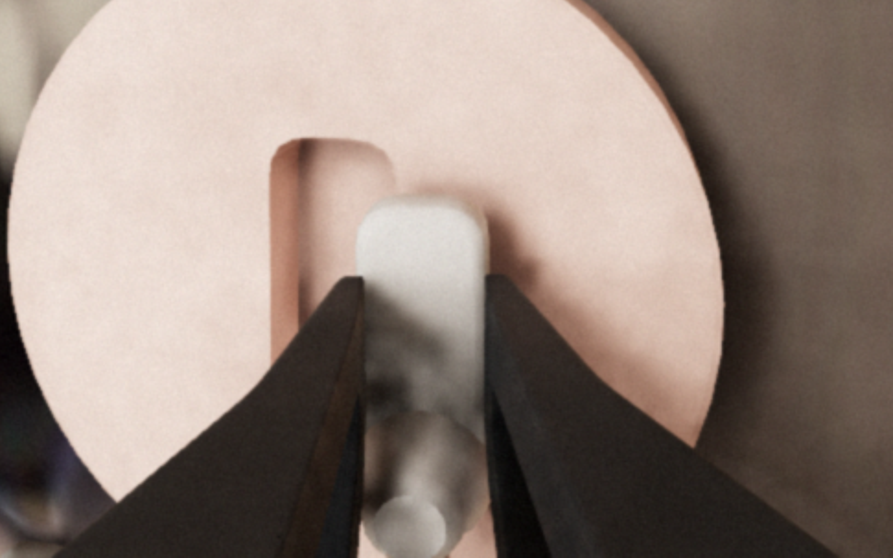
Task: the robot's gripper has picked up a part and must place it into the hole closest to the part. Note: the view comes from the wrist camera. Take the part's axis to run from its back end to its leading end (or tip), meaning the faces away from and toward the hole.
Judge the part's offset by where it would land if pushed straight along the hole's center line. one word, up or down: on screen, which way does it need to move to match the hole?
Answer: up

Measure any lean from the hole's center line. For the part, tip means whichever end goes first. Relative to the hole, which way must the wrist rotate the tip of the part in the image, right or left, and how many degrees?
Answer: Right, 5 degrees

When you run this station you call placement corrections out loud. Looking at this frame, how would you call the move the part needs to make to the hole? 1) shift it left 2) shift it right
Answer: 1
